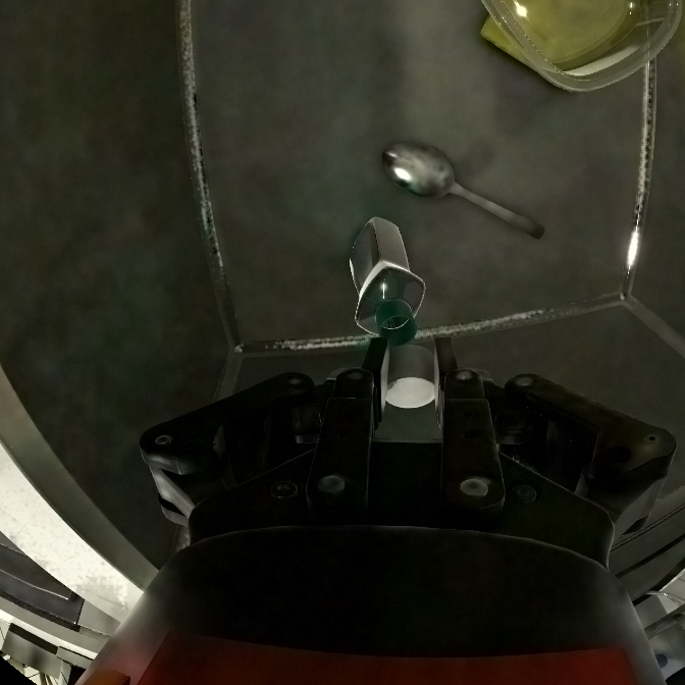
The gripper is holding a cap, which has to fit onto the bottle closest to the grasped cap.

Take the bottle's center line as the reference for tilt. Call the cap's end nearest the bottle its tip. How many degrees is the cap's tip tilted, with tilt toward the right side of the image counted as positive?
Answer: 11°

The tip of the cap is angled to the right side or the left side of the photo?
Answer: It is angled to the right side.

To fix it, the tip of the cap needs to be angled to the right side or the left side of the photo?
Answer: It needs to be angled to the left side.

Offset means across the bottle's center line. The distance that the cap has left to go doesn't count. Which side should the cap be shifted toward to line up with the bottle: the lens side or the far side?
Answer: the far side

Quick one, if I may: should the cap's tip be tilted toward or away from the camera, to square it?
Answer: Away

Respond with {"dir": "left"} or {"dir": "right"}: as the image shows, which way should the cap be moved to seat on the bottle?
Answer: {"dir": "left"}

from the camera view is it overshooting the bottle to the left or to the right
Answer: to the right
